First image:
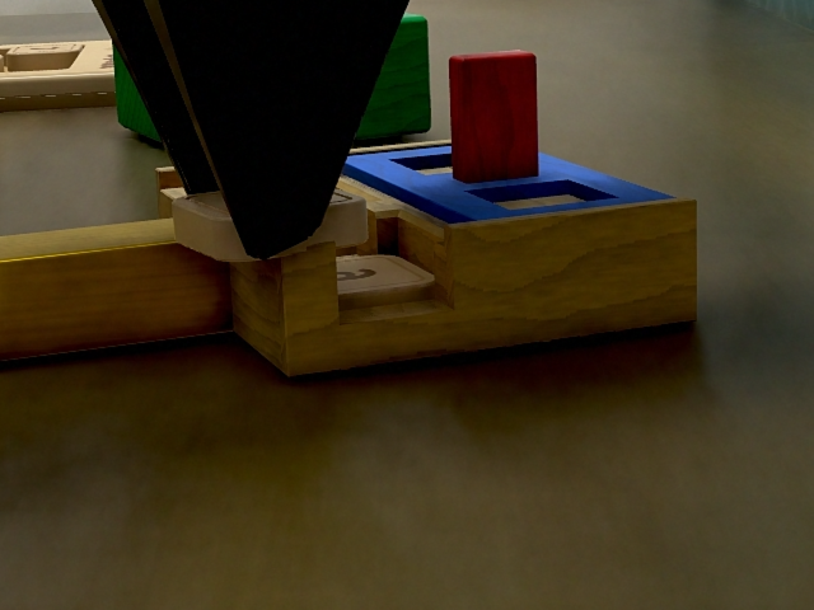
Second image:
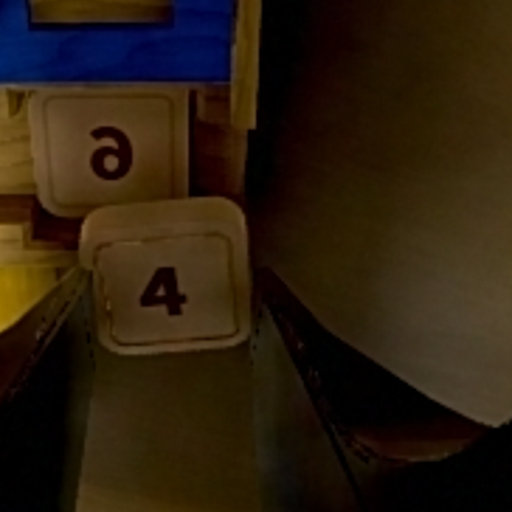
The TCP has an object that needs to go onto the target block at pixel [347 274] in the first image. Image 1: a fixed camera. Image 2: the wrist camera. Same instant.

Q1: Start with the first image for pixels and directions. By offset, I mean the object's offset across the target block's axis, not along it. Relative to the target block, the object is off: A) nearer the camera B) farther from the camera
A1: A
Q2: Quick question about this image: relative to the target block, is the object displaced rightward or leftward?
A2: It's displaced leftward.
